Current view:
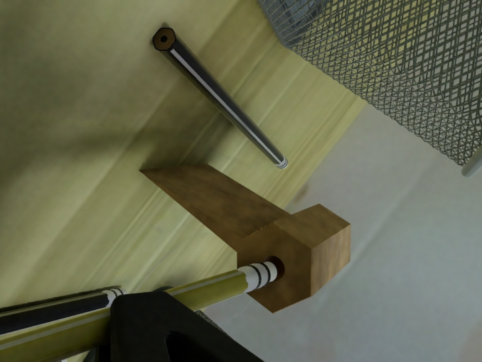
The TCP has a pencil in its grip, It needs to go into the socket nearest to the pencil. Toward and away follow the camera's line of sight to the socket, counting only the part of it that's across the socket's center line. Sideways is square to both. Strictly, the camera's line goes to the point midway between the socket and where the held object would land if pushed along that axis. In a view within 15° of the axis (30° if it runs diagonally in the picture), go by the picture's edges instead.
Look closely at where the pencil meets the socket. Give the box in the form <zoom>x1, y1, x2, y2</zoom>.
<zoom>180, 220, 280, 320</zoom>
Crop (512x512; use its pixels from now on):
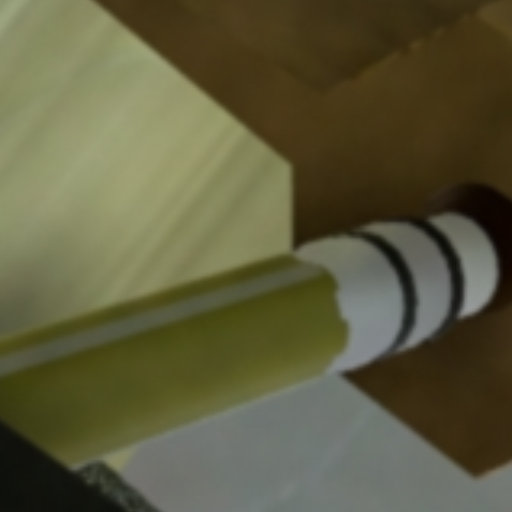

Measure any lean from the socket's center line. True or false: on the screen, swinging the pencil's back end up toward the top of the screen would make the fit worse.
True

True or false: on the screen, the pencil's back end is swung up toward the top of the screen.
True

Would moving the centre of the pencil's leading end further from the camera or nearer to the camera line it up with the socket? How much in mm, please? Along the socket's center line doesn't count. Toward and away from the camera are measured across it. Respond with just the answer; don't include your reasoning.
nearer, 1.1 mm

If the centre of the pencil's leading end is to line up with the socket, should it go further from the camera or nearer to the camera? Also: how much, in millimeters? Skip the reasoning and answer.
nearer, 1.1 mm

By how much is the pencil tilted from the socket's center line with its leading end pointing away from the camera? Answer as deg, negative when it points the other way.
-9
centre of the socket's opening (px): [474, 248]
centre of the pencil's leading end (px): [460, 262]
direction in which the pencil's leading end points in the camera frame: [0.61, -0.05, 0.79]
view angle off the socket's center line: 27°
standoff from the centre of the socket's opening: 0.7 mm
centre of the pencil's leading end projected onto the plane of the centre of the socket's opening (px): [464, 259]
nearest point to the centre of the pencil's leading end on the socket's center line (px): [470, 250]
